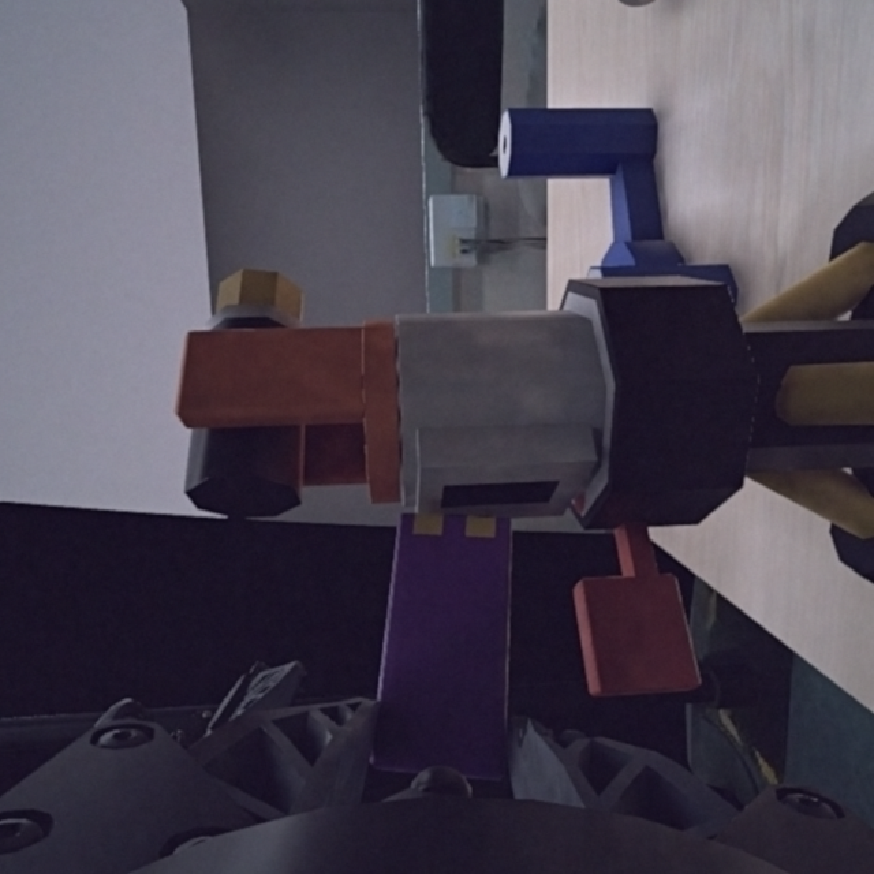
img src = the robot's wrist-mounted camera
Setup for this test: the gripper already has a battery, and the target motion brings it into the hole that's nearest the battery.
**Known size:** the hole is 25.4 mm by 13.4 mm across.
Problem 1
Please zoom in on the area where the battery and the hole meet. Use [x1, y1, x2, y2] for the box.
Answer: [220, 390, 690, 860]
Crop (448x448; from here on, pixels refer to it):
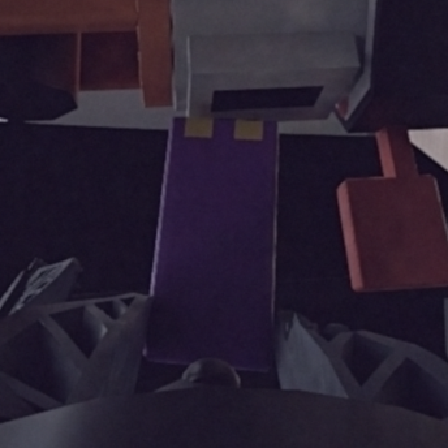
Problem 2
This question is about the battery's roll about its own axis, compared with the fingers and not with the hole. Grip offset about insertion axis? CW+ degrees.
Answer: -8°
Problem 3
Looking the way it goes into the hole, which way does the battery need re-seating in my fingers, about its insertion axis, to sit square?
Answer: Clockwise
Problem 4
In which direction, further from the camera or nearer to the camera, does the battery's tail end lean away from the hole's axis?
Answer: nearer
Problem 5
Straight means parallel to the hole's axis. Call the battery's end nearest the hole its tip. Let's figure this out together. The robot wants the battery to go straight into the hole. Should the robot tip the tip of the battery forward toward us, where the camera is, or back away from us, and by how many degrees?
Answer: Forward toward us, 2 degrees.
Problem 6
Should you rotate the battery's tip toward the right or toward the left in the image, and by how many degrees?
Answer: Toward the left, 8°
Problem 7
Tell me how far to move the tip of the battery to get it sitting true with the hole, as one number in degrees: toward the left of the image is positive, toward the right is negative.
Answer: 8°
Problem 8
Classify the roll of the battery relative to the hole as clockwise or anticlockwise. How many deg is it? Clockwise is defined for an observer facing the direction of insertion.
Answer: anticlockwise, 8 degrees
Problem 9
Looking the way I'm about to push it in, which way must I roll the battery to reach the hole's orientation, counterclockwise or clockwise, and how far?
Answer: Clockwise, 8°.
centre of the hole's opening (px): [266, 99]
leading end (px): [226, 126]
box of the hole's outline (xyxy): [209, 85, 326, 112]
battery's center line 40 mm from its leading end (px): [212, 315]
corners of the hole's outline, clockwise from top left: [212, 90], [326, 85], [314, 107], [209, 112]
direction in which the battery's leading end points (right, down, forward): [0.08, -0.88, 0.47]
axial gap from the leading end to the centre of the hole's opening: 0.0052 m
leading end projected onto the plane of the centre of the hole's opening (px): [224, 105]
